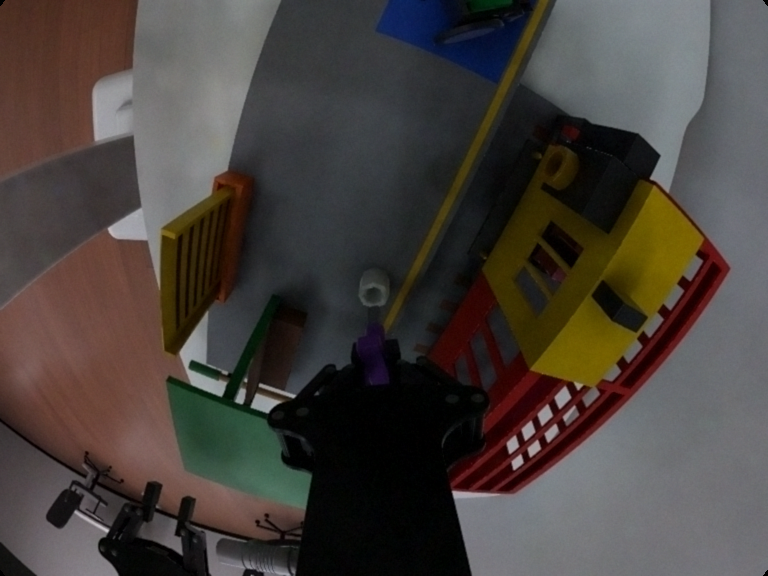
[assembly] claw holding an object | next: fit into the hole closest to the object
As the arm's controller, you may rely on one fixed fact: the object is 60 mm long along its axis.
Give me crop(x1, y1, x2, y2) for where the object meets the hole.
crop(320, 240, 420, 340)
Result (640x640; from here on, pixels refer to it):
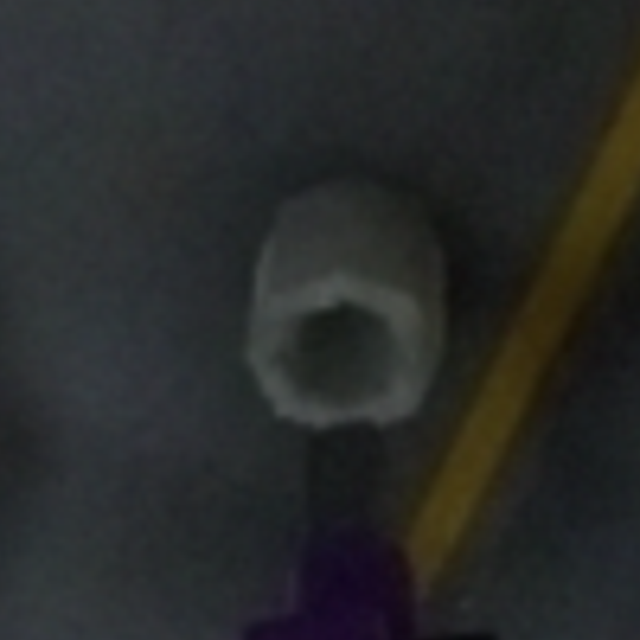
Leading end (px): (347, 442)
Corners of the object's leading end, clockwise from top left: (308, 424), (370, 409), (386, 460), (325, 474)

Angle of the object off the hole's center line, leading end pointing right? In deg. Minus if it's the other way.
-3.3

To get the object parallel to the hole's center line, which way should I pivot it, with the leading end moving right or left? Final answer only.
Right

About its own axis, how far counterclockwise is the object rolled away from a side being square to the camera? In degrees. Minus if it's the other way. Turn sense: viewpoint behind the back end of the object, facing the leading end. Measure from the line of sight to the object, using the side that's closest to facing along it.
13.6
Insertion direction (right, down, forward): [0.01, -0.52, 0.85]
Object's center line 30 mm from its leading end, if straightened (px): (336, 622)
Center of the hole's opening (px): (344, 356)

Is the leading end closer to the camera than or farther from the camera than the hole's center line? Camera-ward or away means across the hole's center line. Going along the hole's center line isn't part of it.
Closer

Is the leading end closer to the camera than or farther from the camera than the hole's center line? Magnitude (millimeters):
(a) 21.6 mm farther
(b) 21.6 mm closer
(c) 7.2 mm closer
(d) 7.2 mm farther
c
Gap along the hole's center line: 28.1 mm

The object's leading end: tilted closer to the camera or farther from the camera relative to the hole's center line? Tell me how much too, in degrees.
Farther, 1.2 degrees
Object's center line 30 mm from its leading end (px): (354, 617)
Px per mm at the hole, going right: 8.3
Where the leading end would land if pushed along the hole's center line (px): (356, 306)
